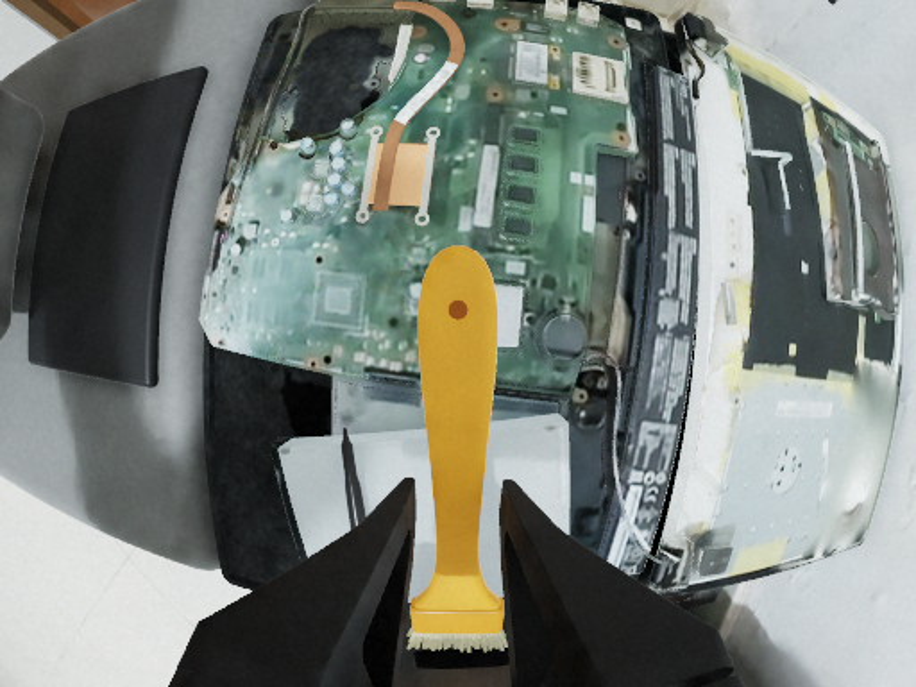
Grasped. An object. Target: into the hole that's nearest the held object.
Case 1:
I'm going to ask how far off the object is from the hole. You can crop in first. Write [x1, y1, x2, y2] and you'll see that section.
[140, 147, 680, 687]
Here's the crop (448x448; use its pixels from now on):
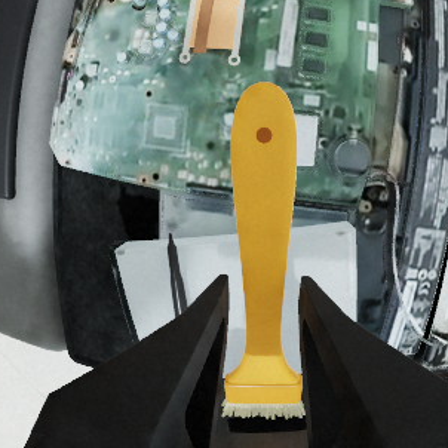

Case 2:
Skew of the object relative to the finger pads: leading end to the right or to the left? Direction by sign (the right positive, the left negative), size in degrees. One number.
+1.1

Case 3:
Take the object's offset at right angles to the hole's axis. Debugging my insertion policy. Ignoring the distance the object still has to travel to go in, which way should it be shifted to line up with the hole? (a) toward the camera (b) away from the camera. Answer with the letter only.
a

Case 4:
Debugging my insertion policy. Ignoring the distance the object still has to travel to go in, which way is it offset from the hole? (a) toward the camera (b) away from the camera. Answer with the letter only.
b

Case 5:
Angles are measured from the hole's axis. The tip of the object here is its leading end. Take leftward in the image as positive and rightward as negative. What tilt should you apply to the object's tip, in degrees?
-4.8°

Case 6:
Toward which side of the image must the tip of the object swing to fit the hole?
Right

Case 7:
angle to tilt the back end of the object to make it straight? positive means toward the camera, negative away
-10.0°

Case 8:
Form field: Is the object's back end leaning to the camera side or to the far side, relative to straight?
The back end leans 10.0° to the camera side.

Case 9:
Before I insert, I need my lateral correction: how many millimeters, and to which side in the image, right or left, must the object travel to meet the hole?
2.1 mm, right

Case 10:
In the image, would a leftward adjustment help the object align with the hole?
No
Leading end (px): (263, 413)
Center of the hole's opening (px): (269, 424)
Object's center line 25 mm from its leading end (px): (263, 380)
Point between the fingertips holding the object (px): (264, 288)
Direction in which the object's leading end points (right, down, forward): [0.00, 0.98, 0.20]
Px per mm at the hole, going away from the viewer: 1.5
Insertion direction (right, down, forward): [0.10, 0.99, 0.04]
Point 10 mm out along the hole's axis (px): (267, 410)
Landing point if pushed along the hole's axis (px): (264, 422)
